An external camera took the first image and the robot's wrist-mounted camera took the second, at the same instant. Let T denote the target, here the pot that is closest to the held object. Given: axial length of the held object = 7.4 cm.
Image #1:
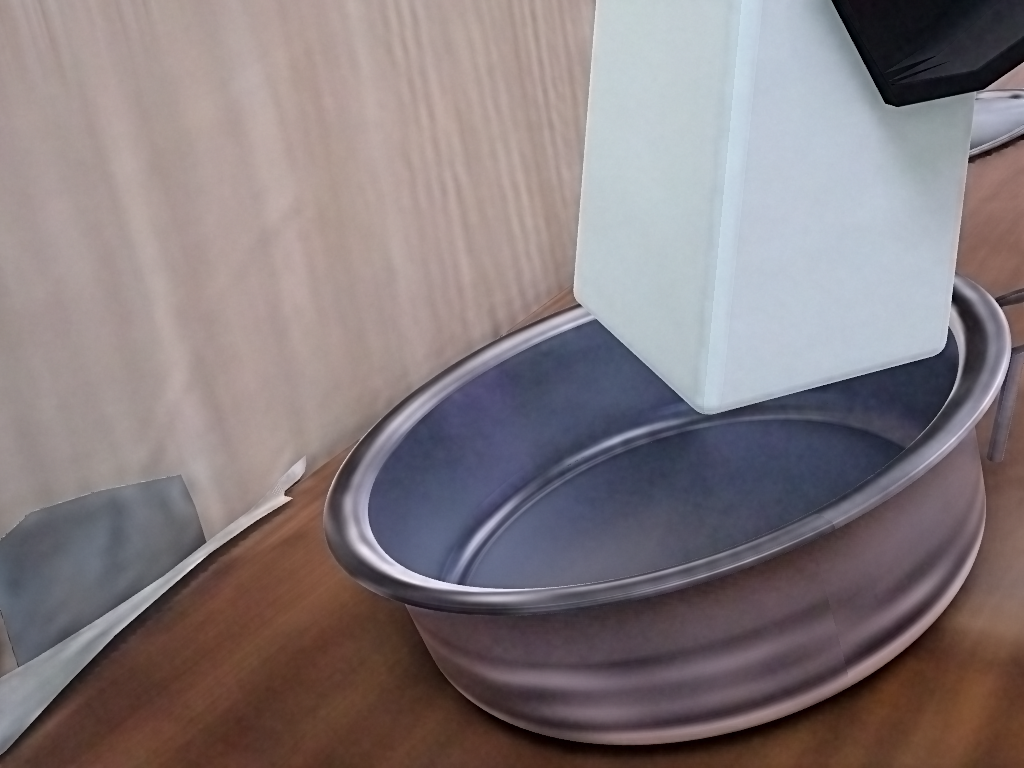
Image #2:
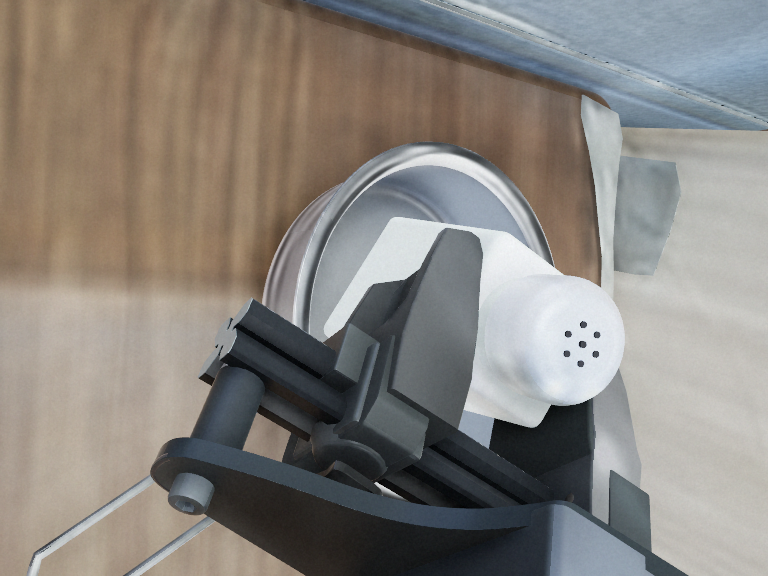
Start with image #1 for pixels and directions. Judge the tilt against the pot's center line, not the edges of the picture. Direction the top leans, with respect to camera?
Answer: Toward the camera.
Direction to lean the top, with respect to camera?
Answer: Away from the camera.
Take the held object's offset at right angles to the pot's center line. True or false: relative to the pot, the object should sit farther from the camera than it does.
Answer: True
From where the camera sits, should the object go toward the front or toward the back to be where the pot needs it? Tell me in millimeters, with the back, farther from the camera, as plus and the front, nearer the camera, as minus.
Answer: +17 mm
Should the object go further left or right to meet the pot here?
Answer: left
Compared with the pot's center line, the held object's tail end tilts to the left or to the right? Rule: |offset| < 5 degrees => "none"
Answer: right
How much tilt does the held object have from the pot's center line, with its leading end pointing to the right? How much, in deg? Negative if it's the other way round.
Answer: -18
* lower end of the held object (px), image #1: [746, 327]
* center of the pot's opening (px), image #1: [635, 388]
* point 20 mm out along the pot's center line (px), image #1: [594, 267]
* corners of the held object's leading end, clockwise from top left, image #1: [568, 301], [779, 256], [951, 358], [700, 425]
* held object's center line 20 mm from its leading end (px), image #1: [761, 173]
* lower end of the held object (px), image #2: [409, 308]
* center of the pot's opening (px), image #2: [447, 324]
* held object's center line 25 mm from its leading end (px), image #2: [452, 317]
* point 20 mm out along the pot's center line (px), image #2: [501, 326]
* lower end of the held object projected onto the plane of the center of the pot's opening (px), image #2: [380, 308]
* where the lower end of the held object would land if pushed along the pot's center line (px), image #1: [767, 404]
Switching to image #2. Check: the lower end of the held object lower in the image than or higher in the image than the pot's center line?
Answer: higher
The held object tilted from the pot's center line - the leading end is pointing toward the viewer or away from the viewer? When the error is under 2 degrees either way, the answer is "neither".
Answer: away
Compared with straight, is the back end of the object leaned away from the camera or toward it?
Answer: Toward the camera
